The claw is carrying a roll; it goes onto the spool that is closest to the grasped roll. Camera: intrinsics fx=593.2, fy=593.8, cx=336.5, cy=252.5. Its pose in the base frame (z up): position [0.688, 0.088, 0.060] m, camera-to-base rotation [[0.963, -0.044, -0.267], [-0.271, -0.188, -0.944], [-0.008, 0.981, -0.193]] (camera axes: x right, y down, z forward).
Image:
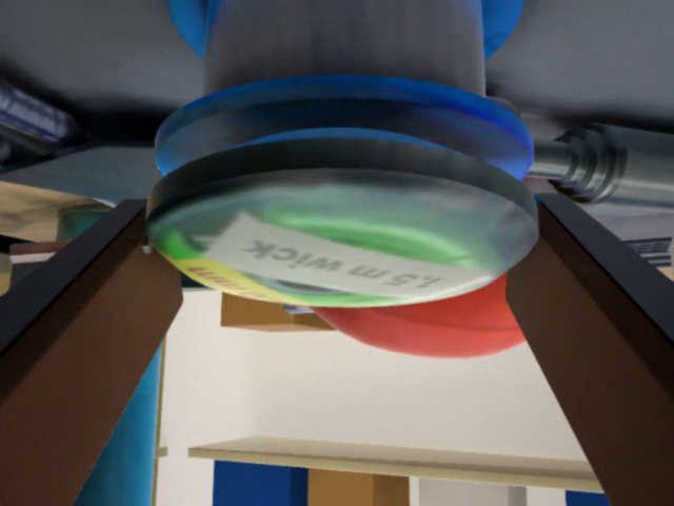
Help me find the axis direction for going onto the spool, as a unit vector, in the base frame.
[0.00, 0.00, -1.00]
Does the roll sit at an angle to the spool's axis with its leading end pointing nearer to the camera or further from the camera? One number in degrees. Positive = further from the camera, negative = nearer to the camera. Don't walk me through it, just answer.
+6
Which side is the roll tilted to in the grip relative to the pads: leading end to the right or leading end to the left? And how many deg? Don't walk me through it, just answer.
Right, 1°
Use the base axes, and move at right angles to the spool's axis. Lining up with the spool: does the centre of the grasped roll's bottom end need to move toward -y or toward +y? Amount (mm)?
-y, 12.9 mm
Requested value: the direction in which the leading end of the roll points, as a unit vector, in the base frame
[-0.02, -0.11, -0.99]
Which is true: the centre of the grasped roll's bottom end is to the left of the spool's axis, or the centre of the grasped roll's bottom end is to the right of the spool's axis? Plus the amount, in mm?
Left, 0.2 mm
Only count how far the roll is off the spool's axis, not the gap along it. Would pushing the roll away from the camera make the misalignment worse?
No
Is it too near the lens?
Yes
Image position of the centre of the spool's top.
(343, 178)
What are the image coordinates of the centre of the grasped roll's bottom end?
(341, 192)
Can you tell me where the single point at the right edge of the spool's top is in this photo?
(526, 179)
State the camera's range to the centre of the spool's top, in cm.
9.3 cm
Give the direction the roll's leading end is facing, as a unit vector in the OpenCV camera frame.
[0.02, -0.95, 0.30]
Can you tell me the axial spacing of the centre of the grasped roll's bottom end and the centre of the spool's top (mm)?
6.3 mm
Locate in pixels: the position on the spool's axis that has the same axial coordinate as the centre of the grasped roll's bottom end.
(343, 217)
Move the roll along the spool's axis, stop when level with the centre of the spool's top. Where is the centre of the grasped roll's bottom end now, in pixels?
(342, 146)
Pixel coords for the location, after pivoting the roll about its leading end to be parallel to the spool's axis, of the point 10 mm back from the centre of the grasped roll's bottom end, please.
(341, 267)
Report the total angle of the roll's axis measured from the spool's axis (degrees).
6°
